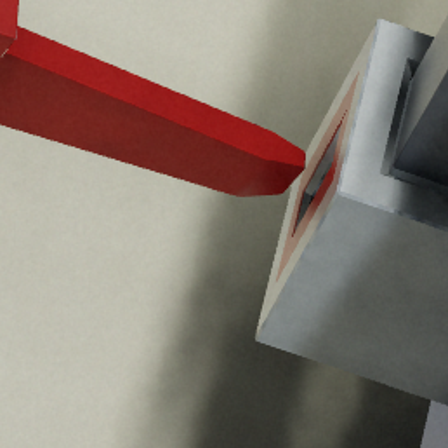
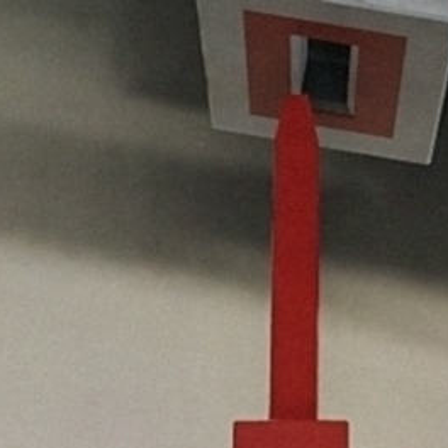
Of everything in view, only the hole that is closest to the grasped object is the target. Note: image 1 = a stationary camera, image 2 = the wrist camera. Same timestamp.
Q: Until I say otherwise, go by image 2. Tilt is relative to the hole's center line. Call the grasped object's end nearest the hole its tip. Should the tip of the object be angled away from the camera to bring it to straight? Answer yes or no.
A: no

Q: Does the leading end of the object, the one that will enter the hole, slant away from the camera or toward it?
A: away

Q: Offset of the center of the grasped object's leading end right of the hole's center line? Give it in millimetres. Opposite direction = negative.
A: -1.7

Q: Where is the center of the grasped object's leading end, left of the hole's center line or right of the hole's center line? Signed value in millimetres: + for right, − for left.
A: -1.7

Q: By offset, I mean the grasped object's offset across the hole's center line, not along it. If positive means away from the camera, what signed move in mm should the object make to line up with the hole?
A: -3.8 mm

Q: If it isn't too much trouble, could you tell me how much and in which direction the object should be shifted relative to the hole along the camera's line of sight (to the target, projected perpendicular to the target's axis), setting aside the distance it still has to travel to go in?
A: 3.8 mm toward the camera

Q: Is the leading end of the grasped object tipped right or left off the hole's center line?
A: left

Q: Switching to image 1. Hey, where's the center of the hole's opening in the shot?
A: (318, 177)

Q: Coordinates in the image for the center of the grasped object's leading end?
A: (293, 174)

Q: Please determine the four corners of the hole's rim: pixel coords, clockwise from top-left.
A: (341, 123), (331, 163), (295, 230), (305, 191)

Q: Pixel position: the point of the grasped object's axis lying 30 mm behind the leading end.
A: (26, 92)

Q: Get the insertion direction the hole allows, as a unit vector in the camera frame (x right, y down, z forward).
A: [0.94, 0.31, 0.11]

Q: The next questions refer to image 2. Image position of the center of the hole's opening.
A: (323, 76)

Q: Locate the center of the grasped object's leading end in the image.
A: (297, 111)

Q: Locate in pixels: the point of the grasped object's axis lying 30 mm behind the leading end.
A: (295, 409)

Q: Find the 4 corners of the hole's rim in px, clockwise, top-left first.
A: (296, 38), (353, 48), (347, 112), (295, 102)

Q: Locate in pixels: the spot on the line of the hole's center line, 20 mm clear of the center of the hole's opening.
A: (283, 288)

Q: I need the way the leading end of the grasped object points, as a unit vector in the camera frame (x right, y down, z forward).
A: [0.00, -0.96, 0.30]

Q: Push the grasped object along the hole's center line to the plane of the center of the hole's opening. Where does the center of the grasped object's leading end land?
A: (301, 90)

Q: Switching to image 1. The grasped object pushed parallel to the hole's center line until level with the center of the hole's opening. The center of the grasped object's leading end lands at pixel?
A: (312, 180)

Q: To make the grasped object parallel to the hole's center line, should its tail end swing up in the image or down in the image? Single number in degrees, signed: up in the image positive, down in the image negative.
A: 2

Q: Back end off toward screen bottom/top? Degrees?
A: Toward screen bottom, 2°
